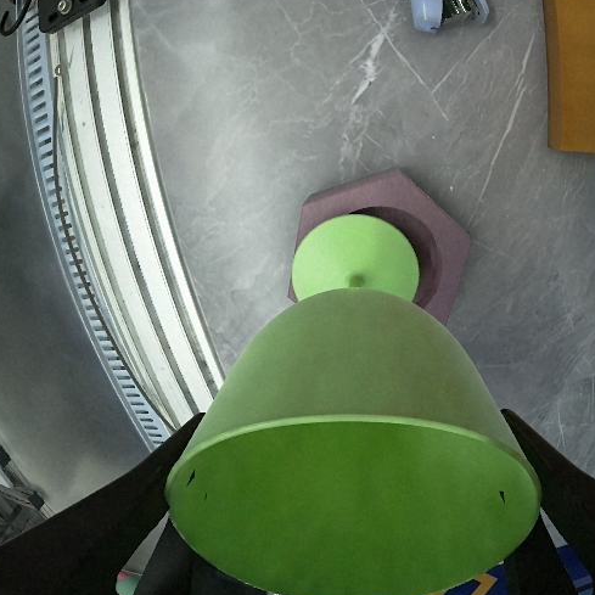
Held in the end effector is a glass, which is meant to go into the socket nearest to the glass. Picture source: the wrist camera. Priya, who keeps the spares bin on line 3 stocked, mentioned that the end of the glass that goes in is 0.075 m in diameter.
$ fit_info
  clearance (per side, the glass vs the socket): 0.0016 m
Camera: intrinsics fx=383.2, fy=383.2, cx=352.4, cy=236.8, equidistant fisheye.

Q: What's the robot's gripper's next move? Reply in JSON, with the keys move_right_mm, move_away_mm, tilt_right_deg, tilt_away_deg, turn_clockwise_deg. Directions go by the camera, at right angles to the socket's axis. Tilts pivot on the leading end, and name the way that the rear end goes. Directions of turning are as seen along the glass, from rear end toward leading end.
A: {"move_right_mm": 14.2, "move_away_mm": -0.7, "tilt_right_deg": -1, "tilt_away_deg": 1, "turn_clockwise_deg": 0}

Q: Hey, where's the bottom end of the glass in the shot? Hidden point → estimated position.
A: (355, 276)

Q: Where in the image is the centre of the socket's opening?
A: (378, 270)

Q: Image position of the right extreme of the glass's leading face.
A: (418, 273)

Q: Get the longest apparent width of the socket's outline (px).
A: 128

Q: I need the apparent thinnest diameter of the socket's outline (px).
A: 119

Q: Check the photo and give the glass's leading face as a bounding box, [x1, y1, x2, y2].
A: [292, 214, 418, 332]

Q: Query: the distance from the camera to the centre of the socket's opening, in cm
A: 23.2 cm

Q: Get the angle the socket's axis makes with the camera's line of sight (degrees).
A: 21

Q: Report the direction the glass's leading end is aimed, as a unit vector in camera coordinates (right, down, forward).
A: [0.01, -0.26, 0.96]

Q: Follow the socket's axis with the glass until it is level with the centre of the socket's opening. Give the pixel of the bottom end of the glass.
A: (355, 272)

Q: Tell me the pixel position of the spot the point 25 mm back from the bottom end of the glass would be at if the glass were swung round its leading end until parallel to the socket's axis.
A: (354, 294)
